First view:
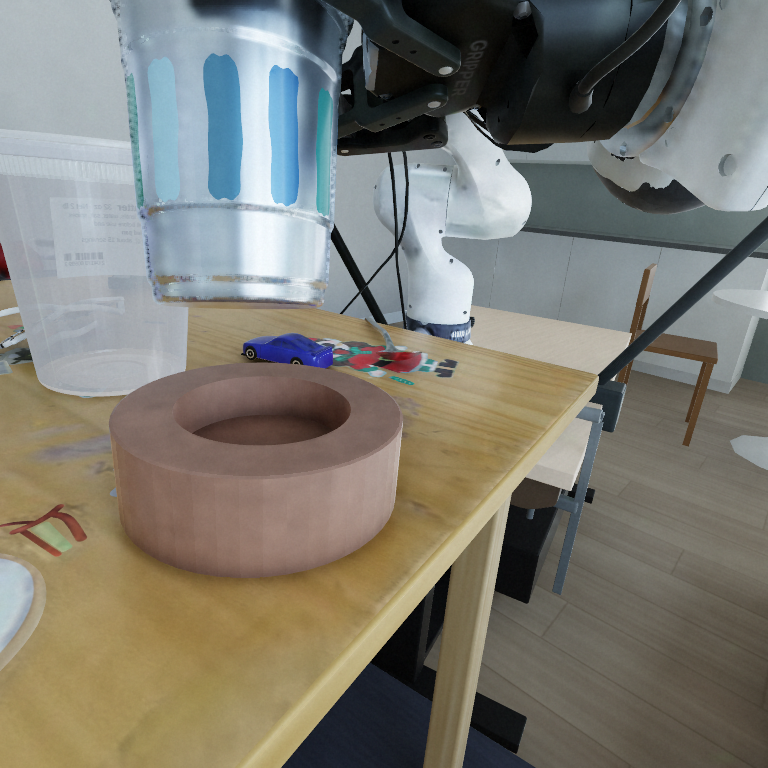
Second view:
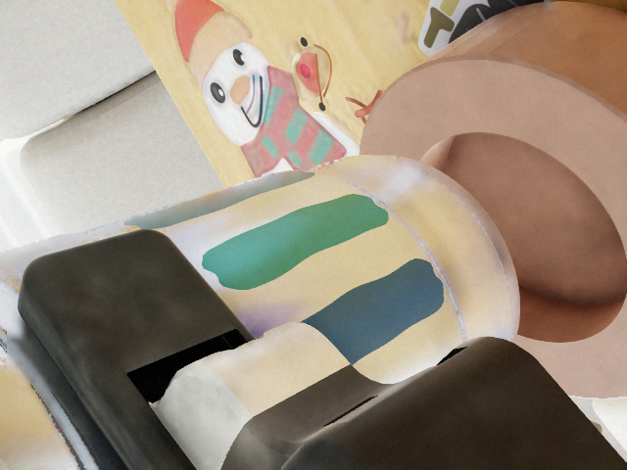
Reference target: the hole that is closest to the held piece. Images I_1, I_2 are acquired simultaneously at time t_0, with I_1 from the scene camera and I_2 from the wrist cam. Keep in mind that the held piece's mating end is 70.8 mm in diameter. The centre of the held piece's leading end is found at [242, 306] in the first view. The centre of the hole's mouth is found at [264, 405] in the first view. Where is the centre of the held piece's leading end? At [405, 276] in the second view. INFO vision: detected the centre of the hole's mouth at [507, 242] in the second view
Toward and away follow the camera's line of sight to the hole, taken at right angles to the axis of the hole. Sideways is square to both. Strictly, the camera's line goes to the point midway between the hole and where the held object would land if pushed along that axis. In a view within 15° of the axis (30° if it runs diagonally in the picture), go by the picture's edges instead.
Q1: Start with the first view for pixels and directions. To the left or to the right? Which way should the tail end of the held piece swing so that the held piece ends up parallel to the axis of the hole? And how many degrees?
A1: 1 deg right
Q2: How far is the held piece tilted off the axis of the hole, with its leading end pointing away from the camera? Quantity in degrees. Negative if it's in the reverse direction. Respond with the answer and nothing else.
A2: -15
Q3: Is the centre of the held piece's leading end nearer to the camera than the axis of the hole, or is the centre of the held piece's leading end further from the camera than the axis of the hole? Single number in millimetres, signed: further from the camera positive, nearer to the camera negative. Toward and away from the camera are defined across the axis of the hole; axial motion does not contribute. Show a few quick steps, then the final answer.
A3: The first view: leading end at [242, 306], hole at [264, 405]
The second view: leading end at [405, 276], hole at [507, 242]
Let g be the gap along the axis, d the offset away from the first view's camera, and s the offset to the right in the first view
s ≈ -8.8 mm
In the first view it looks 40.3 mm out along the axis: 0.92 g + 0.39 d + 0.01 s = 40.3
In the second view it looks 24.3 mm out along the axis: 0.74 g - 0.63 d - 0.22 s = 24.3
Solving: g = 39.4 mm, d = 10.7 mm
So: 10.7
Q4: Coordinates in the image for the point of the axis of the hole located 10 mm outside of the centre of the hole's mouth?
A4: [264, 383]
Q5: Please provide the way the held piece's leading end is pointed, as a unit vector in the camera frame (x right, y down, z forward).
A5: [0.00, 0.99, 0.10]
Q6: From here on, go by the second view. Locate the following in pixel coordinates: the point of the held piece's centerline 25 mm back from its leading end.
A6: [345, 314]
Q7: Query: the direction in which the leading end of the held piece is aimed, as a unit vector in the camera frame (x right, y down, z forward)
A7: [0.66, -0.32, 0.68]
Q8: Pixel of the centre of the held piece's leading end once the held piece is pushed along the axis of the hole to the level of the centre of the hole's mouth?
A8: [489, 201]
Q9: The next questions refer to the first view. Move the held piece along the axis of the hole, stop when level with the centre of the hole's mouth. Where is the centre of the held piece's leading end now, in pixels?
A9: [243, 396]
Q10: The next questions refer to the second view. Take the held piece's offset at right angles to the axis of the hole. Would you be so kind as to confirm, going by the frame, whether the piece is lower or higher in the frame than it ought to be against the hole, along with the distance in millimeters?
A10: Higher, 12.1 mm
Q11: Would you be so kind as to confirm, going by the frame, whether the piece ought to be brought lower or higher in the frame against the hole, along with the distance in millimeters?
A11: Lower, 12.1 mm
